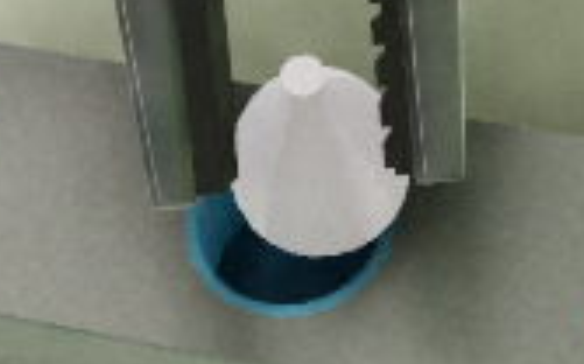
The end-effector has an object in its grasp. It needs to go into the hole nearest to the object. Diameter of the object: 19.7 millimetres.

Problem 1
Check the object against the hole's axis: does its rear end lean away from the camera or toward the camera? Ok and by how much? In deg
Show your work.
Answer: Bottom at [321, 176]
20 mm back along its center line: [306, 101]
If it were straight, that would be at [303, 88]
The difference has a component of 12.9 px toward the camera
At about 8.3 px/mm, that's 12.9 / 8.3 = 1.6 mm
Its rear end leans asin(1.6 / 20) = 5° that way, so its bottom points away from the camera
Answer: 5° toward
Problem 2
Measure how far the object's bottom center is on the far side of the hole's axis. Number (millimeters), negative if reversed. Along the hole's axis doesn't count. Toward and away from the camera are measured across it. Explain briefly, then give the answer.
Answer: Bottom at [321, 176], hole at [288, 220]
Gap along the axis ≈ 2.8 mm
Pushed straight in, it lands at [323, 187]
Its miss has a component of 24.4 px away from the camera
Scale that way ≈ 7.88 px/mm
Offset = 24.4 / 7.88 = 3.1 mm
Answer: 3.1
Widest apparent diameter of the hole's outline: 188 px
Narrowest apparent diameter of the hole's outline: 166 px
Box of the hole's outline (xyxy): [196, 137, 382, 305]
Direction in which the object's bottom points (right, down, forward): [0.19, 0.33, 0.92]
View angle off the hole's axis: 27°
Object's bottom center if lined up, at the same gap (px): [286, 209]
